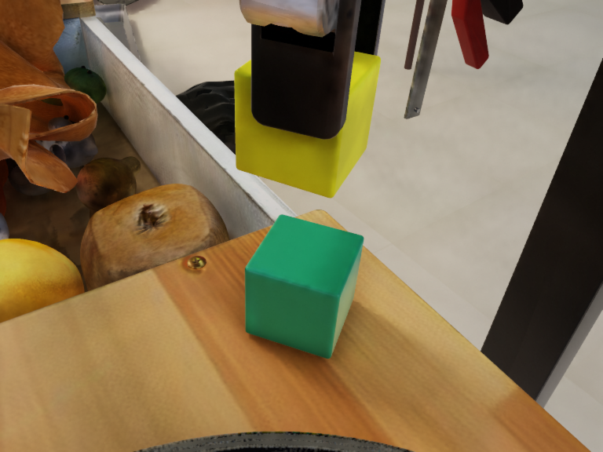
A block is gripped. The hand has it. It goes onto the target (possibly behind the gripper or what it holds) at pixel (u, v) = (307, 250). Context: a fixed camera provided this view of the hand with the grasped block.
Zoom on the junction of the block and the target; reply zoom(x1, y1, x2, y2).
zoom(200, 70, 470, 340)
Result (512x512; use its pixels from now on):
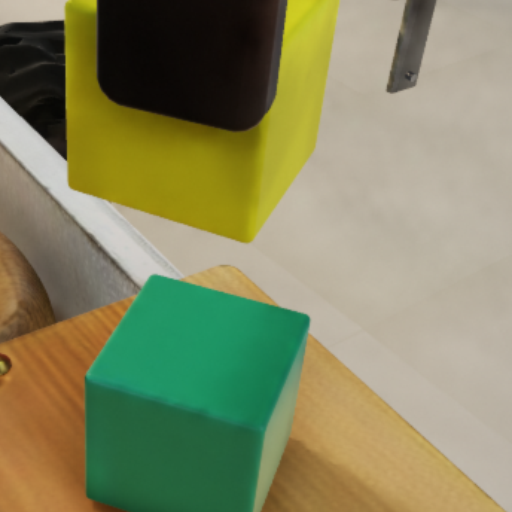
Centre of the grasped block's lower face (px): (195, 170)
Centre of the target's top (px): (203, 342)
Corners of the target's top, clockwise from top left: (151, 270), (312, 313), (264, 429), (83, 375)
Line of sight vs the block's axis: 57°
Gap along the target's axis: 26 mm
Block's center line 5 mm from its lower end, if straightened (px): (198, 141)
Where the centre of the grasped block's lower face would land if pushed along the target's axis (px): (186, 300)
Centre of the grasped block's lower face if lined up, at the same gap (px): (215, 210)
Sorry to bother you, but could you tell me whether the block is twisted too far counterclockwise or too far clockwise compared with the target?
Clockwise
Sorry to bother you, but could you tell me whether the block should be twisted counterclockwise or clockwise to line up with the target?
Counterclockwise
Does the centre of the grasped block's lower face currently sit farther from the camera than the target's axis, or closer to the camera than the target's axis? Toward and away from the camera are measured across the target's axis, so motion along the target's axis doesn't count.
Farther
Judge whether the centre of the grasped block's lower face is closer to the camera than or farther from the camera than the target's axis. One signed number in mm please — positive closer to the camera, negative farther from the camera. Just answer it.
-11
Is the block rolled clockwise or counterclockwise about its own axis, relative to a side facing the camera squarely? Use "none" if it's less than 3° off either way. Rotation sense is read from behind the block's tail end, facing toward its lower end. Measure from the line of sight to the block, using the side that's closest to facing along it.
Clockwise
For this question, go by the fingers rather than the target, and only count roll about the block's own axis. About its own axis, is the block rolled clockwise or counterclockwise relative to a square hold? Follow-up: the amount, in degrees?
5° clockwise
